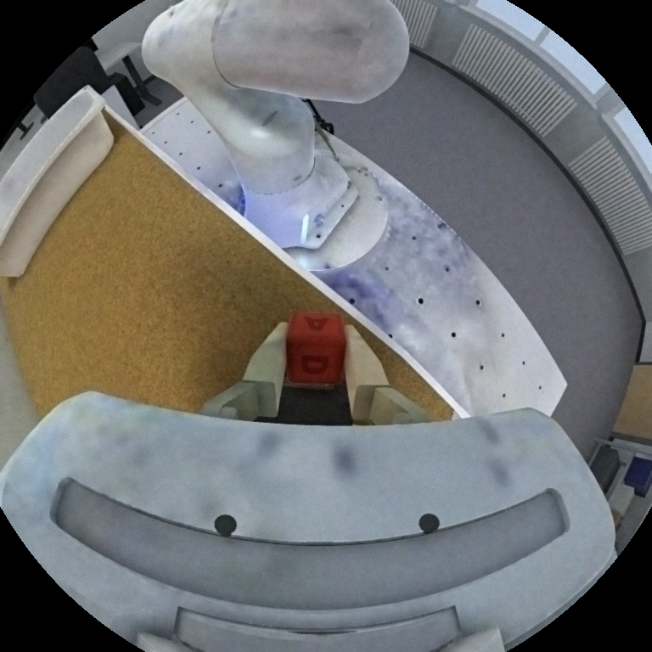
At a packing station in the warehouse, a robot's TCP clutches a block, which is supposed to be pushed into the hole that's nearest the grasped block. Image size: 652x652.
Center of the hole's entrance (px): (301, 369)
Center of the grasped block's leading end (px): (314, 368)
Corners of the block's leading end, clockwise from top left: (292, 352), (337, 354), (340, 386), (287, 384)
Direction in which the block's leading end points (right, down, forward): [-0.06, 0.86, 0.50]
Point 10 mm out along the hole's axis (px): (302, 357)
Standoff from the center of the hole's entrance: 8.8 mm
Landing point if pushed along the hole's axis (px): (313, 379)
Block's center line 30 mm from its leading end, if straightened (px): (319, 326)
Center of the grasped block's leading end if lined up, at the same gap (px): (302, 358)
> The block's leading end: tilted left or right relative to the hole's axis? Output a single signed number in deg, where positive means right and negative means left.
+3
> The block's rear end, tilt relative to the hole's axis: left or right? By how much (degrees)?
Left, 3°
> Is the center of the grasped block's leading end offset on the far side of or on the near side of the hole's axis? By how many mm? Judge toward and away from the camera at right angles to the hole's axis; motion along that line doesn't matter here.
Near side, 11.9 mm
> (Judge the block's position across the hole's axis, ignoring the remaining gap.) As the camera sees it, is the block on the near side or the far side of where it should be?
the near side
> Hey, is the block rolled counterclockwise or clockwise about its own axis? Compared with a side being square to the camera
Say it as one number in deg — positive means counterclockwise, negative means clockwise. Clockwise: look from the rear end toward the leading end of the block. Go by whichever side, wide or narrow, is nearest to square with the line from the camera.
+1
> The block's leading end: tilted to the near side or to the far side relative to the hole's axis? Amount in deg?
Far side, 10°
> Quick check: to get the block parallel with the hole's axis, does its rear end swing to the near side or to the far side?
Far side
